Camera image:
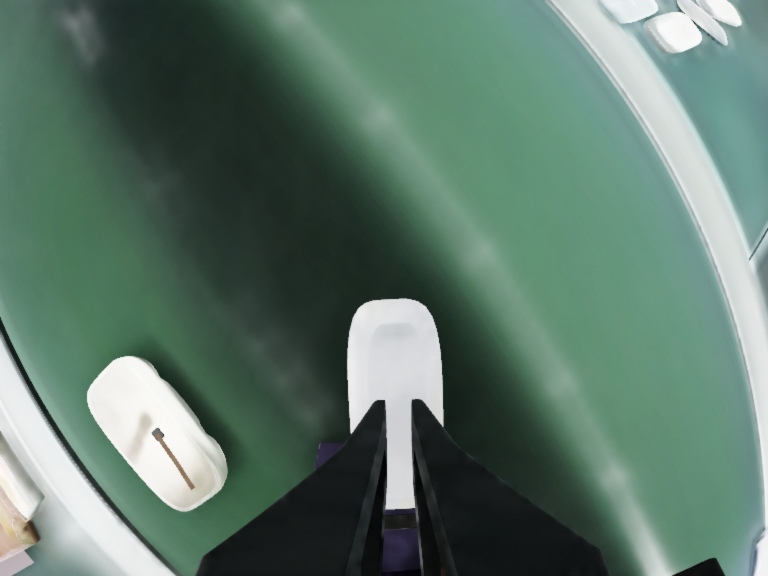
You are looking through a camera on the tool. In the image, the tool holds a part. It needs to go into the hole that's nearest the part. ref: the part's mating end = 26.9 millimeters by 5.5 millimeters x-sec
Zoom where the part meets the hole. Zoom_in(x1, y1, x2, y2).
zoom_in(180, 190, 540, 550)
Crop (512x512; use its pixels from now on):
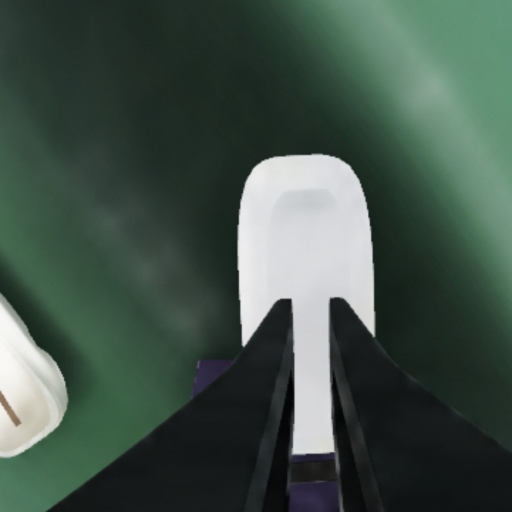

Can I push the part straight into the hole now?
Not yet. Tilt the part's back end 4 deg to the near side, pivoting on its leading end. Roll it 5 deg counterclockwise, as seen from its back end. Shift the part 3.0 mm to the near side. Then push it straight in.
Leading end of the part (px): [311, 451]
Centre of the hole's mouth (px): [314, 471]
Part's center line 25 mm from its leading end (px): [308, 355]
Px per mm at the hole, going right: 4.3
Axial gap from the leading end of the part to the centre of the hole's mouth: 3.9 mm
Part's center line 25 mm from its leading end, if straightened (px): [310, 359]
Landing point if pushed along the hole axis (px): [311, 464]
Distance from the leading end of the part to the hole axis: 3.0 mm
